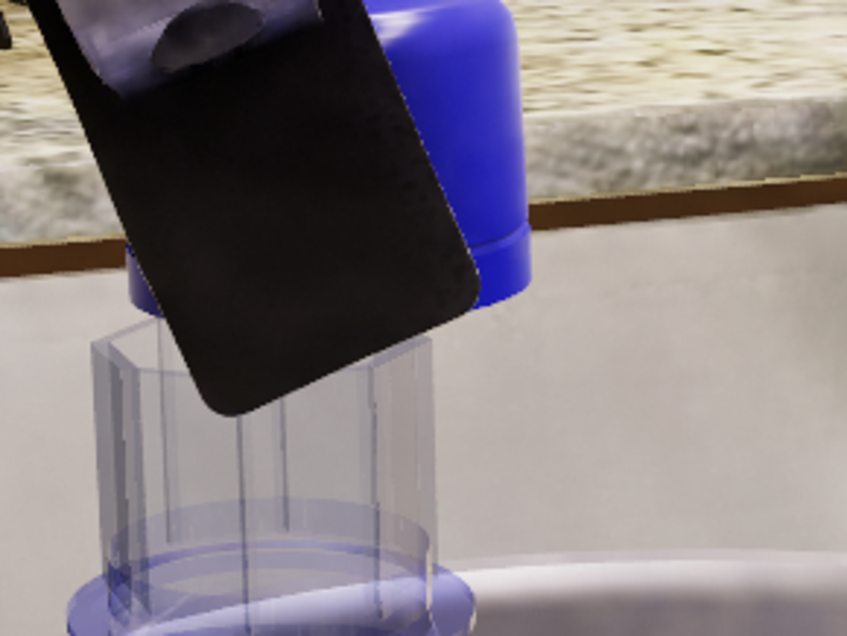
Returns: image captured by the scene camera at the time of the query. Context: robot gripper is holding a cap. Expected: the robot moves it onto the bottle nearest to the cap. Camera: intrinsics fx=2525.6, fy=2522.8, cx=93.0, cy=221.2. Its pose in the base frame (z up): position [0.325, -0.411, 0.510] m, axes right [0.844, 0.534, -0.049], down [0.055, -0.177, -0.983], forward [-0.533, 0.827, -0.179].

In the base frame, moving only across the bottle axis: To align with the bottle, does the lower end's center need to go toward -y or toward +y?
-y
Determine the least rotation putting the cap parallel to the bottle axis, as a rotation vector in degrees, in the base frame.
[-1, 1, 0]
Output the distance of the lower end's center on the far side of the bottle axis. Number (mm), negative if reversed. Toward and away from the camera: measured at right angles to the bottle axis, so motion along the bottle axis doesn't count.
6.1
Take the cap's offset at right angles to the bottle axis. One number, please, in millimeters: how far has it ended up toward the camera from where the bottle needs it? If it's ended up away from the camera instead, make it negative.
-6.1 mm
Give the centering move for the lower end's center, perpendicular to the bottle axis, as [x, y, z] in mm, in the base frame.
[-2.0, -8.0, 0.0]
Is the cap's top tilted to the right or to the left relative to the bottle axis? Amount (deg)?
1 degree left
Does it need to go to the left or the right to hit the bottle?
left
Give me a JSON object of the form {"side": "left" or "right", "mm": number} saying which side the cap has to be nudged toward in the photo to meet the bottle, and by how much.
{"side": "left", "mm": 5.5}
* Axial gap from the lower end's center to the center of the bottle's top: 3.0 mm
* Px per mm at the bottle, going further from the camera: 3.0
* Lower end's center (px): (328, 284)
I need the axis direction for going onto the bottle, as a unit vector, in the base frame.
[0.00, 0.00, -1.00]
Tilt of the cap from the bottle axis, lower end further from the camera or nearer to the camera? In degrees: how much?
0 degrees
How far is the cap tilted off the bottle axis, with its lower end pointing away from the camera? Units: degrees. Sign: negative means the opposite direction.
0
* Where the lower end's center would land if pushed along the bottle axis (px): (330, 321)
